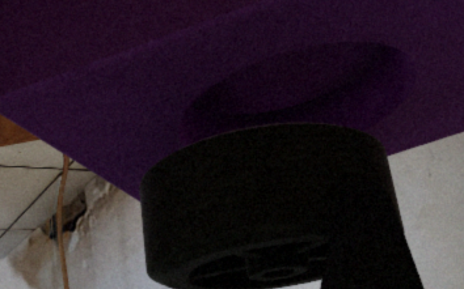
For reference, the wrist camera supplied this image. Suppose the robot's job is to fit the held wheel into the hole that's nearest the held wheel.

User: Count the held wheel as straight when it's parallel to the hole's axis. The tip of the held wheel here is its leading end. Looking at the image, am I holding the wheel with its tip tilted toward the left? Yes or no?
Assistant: No

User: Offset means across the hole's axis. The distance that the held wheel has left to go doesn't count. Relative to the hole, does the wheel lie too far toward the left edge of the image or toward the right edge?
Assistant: It lies too far toward the left edge.

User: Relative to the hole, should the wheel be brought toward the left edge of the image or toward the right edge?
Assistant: It should be brought toward the right edge.

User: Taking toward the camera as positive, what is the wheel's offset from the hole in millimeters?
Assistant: 5.6 mm

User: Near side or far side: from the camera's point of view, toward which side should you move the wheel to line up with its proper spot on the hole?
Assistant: Far side

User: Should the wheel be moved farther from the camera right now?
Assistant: Yes
